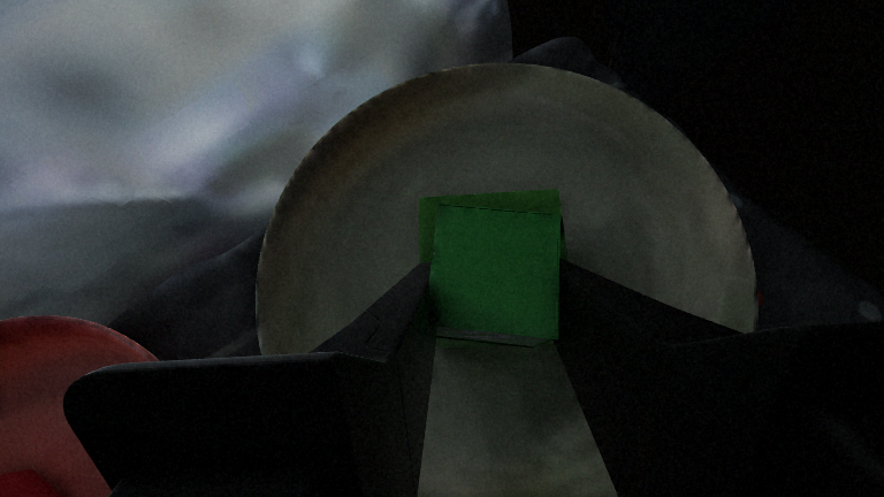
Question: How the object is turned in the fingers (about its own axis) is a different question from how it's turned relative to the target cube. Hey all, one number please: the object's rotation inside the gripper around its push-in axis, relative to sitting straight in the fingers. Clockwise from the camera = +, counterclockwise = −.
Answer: 9°
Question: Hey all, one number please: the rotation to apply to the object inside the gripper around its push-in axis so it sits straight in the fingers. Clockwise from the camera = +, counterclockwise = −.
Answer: -9°
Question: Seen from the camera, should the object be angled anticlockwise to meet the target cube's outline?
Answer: Yes
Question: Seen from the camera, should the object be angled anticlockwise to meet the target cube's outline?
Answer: Yes
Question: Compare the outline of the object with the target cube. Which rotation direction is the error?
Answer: Clockwise
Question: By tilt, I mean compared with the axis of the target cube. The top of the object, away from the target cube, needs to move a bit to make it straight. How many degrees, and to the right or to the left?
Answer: 4° to the left
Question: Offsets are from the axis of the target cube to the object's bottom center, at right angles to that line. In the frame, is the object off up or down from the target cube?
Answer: down
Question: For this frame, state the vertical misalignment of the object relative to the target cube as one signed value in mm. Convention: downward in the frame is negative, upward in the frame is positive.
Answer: -12 mm
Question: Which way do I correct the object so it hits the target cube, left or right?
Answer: right
